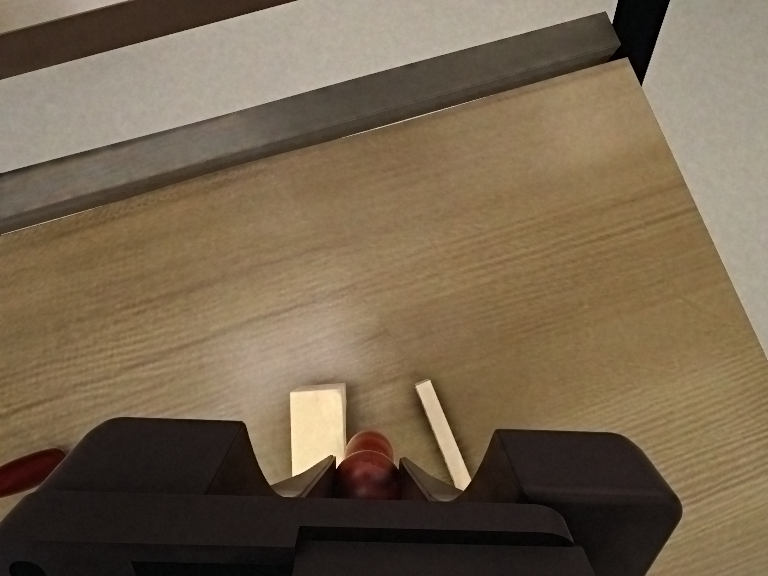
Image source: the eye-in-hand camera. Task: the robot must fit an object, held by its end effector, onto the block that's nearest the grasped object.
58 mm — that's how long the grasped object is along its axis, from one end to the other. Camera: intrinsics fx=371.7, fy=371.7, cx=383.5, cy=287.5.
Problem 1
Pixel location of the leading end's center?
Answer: [369, 454]
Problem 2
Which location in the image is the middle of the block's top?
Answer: [317, 448]
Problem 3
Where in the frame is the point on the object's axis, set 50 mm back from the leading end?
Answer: [366, 492]
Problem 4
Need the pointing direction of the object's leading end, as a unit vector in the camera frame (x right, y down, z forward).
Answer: [-0.02, 0.16, 0.99]
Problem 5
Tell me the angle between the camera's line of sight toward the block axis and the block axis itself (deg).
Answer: 17 degrees
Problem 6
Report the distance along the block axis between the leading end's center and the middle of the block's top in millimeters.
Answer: 15.6 mm
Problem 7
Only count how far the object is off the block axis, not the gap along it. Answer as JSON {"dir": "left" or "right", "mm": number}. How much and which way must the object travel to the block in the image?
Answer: {"dir": "left", "mm": 26.9}
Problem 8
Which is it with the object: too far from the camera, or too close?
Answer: Too close to the camera, 8.6 mm.
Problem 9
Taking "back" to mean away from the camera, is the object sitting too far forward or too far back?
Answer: too far forward
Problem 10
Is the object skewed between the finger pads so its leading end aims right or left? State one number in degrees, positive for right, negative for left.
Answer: 1
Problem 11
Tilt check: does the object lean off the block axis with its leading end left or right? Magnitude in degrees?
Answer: Right, 1 degree
